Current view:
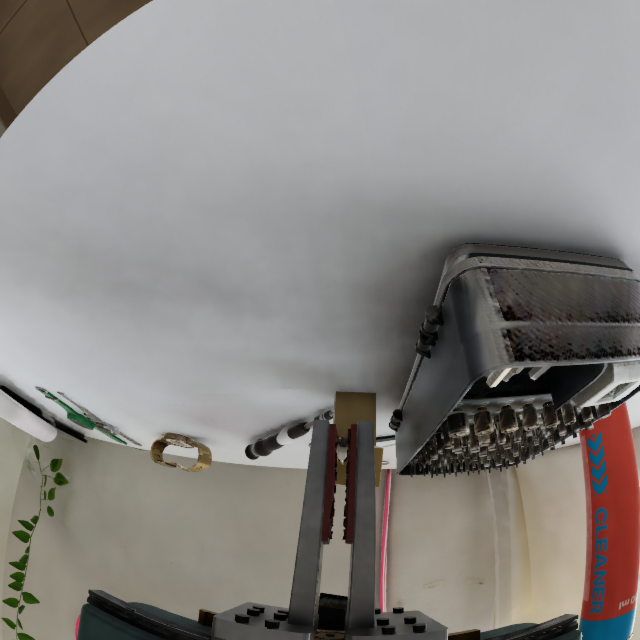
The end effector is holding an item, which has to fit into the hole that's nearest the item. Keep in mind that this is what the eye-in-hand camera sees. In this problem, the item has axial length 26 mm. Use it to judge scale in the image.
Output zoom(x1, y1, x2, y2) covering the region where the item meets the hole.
zoom(300, 420, 400, 520)
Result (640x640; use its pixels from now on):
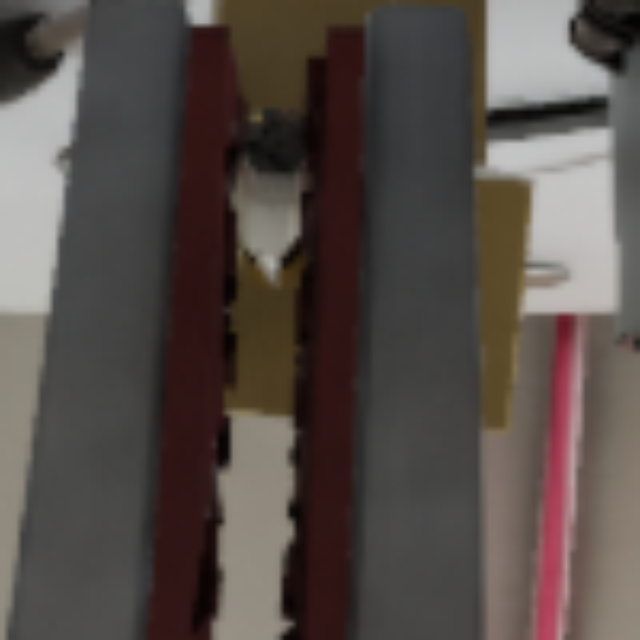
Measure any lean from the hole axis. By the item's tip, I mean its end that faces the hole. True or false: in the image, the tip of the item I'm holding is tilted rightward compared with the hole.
False
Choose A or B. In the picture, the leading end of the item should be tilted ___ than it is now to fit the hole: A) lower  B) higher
B
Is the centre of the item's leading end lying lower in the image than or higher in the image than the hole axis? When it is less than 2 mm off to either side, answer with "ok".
ok
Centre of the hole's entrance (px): (273, 253)
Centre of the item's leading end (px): (263, 264)
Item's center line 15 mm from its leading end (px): (270, 198)
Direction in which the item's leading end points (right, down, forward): [0.03, 0.67, 0.74]
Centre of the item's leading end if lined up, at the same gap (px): (274, 270)
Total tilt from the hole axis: 21°
